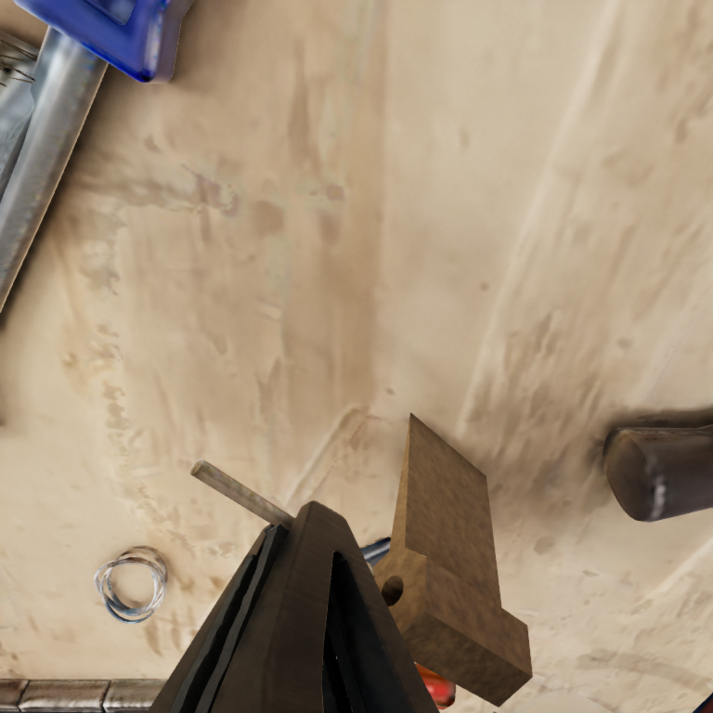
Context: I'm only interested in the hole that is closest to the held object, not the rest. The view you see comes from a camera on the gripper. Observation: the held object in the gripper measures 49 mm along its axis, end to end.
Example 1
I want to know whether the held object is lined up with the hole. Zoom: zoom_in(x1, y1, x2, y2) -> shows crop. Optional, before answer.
zoom_in(340, 540, 470, 670)
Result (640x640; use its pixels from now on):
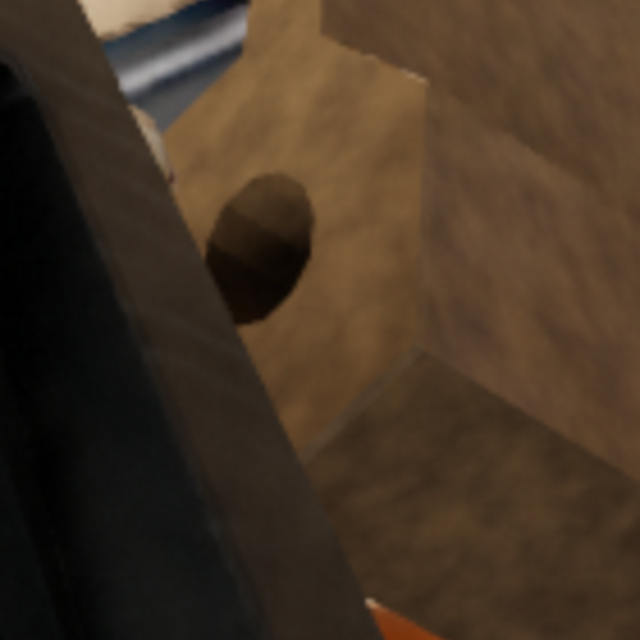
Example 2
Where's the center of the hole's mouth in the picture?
(257, 247)
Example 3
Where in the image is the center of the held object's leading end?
(167, 185)
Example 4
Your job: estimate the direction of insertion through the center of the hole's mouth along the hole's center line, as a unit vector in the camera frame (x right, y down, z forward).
[0.70, 0.60, 0.38]
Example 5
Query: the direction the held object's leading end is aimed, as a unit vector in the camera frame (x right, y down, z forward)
[0.64, 0.61, 0.47]
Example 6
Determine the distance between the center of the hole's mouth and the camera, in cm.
12.8 cm
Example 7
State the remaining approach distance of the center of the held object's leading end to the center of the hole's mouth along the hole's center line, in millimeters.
14.1 mm
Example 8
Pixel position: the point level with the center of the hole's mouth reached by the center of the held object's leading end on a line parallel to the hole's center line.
(374, 312)
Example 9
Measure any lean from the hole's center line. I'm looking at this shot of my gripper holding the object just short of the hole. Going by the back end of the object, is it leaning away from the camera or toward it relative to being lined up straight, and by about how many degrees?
Toward the camera, 6°
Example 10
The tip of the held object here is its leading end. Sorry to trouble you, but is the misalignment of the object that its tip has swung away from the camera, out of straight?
Yes
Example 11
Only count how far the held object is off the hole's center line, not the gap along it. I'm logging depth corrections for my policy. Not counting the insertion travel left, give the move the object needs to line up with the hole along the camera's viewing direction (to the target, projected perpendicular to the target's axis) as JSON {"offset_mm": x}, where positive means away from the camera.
{"offset_mm": 9.2}
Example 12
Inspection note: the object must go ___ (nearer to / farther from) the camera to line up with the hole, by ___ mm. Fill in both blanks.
Farther from, 9.2 mm
